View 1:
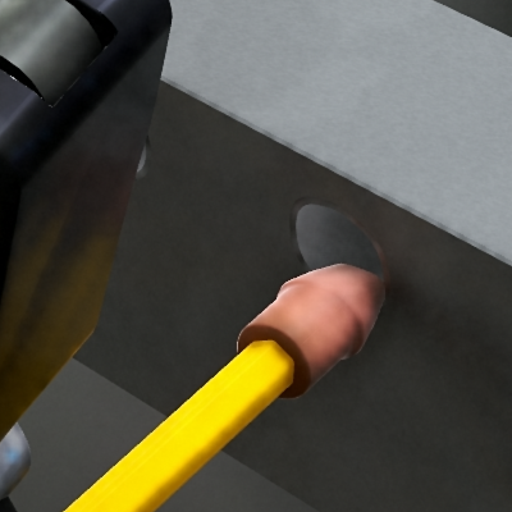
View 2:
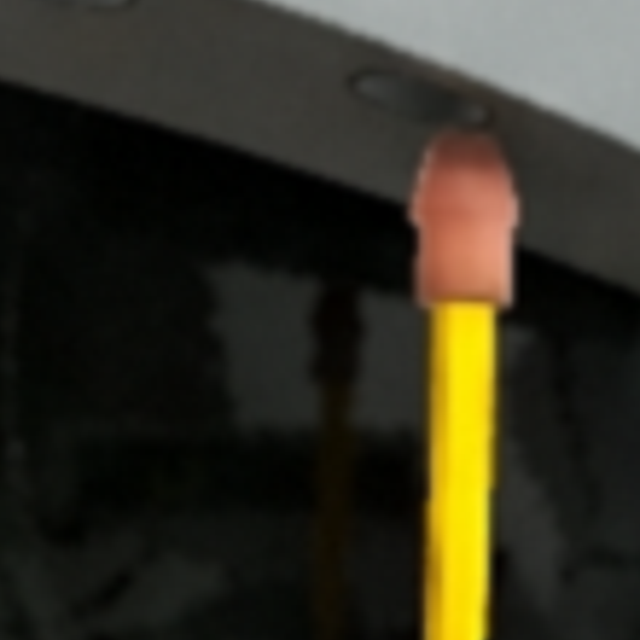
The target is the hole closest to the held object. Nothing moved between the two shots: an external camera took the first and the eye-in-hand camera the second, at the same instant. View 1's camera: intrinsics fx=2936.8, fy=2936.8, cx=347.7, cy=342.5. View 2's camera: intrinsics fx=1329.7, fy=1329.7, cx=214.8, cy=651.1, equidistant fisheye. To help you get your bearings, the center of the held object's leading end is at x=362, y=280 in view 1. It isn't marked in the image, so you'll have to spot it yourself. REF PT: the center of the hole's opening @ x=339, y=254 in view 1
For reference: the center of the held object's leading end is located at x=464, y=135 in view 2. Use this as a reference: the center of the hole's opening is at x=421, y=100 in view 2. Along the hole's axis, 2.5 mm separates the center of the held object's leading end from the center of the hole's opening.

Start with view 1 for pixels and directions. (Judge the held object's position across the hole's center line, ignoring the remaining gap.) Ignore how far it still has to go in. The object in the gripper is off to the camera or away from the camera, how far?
To the camera, 4.9 mm.
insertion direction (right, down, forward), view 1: [0.69, -0.47, 0.55]
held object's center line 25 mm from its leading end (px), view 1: x=261, y=372
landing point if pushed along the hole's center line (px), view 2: x=468, y=118
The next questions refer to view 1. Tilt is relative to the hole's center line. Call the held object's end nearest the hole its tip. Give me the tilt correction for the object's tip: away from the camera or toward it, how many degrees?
Toward the camera, 11°
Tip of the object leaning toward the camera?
No
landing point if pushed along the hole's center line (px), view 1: x=374, y=272
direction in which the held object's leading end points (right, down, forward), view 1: [0.53, -0.50, 0.69]
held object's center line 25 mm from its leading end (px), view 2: x=463, y=326
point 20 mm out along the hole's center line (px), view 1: x=235, y=321
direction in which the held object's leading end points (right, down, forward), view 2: [0.02, -0.99, -0.12]
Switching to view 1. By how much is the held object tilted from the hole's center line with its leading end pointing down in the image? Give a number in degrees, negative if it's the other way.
-6
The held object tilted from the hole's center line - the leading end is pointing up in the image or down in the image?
up
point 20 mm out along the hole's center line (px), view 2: x=386, y=247
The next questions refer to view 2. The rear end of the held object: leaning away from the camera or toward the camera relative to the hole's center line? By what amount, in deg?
1° away
